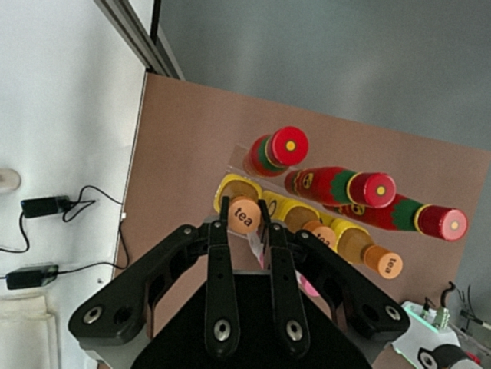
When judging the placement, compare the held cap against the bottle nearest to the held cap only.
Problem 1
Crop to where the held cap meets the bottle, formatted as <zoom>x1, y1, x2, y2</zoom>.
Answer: <zoom>190, 150, 290, 250</zoom>
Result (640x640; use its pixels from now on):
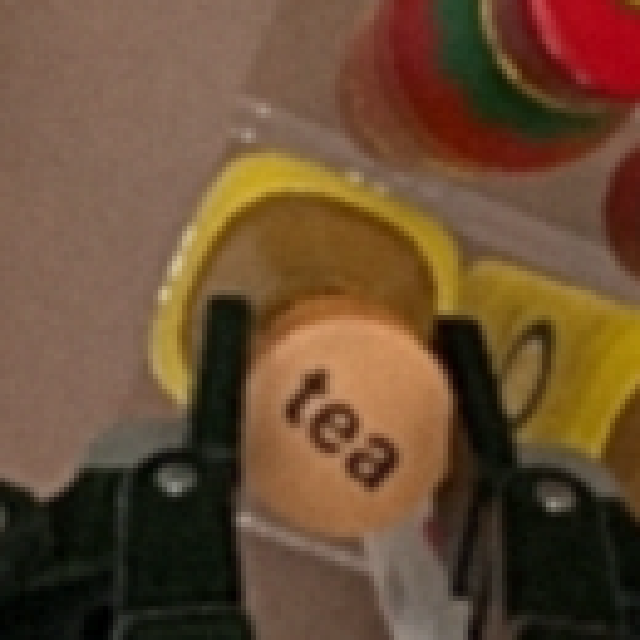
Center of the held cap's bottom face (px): (336, 393)
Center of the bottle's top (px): (326, 365)
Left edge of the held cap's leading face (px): (237, 396)
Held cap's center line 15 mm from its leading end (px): (344, 417)
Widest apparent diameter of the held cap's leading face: 198 px
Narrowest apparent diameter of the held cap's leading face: 192 px
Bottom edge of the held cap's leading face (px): (337, 491)
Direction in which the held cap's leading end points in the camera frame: [-0.09, -0.04, 1.00]
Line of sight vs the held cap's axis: 13.3°
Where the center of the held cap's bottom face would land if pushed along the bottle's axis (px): (335, 390)

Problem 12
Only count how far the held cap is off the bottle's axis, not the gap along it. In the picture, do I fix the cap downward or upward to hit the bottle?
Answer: Fix it upward in the picture.
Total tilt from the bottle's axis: 1.0°
